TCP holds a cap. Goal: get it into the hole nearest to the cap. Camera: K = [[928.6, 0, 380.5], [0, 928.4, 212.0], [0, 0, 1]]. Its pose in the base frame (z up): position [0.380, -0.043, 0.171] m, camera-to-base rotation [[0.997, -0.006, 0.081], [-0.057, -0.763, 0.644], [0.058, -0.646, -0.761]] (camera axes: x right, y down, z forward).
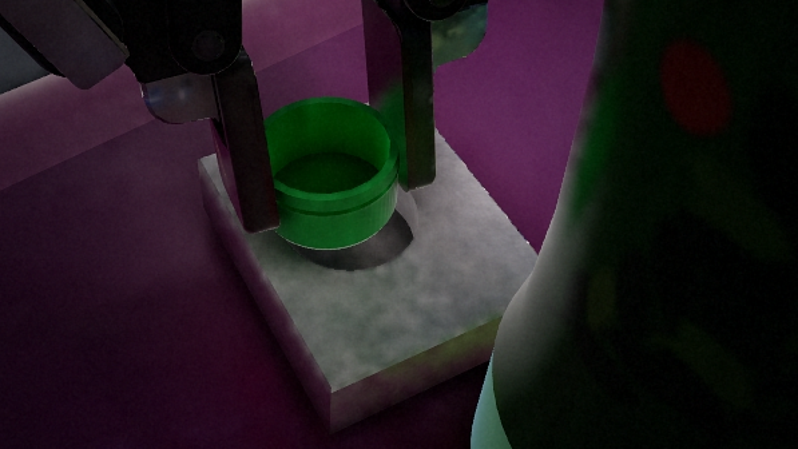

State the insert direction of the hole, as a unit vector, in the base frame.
[0.00, 0.00, -1.00]
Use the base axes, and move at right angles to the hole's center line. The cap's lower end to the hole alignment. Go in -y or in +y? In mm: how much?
1 mm -y
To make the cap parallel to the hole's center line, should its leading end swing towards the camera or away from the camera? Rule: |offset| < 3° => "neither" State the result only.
neither
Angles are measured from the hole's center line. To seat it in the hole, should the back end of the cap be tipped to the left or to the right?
right
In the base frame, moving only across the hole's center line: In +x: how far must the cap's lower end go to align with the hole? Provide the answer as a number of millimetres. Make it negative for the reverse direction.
4
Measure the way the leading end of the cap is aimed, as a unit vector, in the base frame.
[0.05, -0.02, -1.00]
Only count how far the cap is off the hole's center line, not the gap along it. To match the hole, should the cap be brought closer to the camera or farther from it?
Closer
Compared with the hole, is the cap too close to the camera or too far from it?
Too far
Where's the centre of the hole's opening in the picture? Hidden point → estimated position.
(348, 214)
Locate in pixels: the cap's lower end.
(328, 201)
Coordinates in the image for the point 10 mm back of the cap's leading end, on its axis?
(326, 168)
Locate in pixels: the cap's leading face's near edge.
(326, 253)
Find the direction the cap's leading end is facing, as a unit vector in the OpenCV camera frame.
[0.00, 0.66, 0.75]
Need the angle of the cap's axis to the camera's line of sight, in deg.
42.2
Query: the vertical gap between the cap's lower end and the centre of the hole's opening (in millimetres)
3
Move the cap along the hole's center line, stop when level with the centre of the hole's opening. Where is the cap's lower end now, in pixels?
(328, 210)
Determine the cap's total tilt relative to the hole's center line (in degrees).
3.3
